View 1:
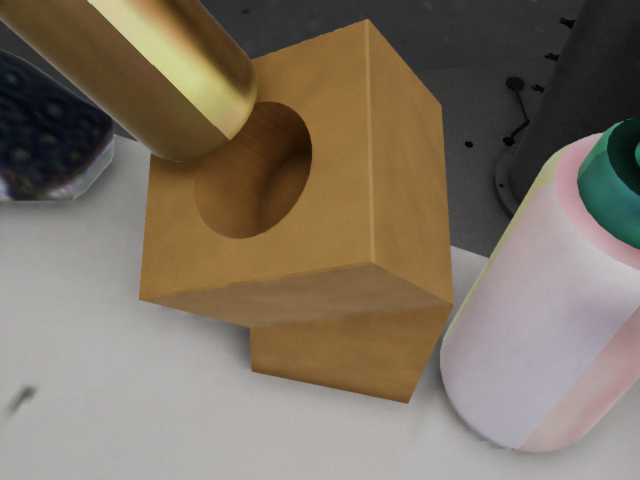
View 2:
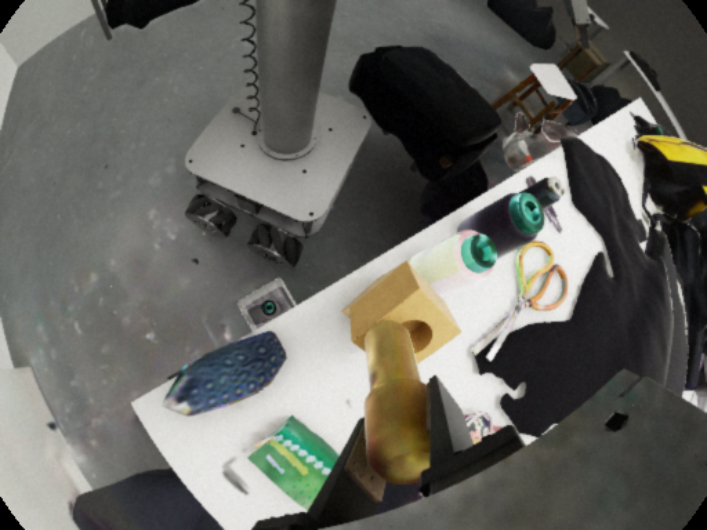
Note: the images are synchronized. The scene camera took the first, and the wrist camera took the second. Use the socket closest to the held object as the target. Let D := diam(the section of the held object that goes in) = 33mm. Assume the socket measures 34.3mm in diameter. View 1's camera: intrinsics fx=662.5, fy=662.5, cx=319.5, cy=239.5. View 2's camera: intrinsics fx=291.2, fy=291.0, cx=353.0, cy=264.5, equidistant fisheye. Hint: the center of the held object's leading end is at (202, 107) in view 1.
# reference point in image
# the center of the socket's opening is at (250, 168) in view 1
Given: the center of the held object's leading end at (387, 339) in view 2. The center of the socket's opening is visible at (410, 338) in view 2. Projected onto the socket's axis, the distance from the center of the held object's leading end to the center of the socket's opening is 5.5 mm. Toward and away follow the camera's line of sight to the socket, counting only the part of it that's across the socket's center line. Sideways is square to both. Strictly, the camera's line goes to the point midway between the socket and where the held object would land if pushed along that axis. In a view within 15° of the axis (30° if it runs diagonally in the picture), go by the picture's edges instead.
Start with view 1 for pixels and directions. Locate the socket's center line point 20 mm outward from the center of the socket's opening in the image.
(194, 136)
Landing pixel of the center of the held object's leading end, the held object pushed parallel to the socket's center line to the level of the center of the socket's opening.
(217, 116)
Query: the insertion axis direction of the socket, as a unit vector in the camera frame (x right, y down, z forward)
[0.51, 0.26, 0.82]
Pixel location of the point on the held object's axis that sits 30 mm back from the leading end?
(121, 24)
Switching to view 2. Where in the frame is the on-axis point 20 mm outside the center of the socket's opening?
(416, 355)
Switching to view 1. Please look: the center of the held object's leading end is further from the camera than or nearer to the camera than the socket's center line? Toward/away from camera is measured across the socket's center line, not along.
Further
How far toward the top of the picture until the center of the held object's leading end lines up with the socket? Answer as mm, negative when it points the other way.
-7
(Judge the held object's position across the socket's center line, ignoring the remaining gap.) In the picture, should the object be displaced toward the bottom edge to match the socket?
Yes
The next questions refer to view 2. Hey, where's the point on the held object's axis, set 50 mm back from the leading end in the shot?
(394, 380)
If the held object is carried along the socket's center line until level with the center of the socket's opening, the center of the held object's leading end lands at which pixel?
(386, 334)
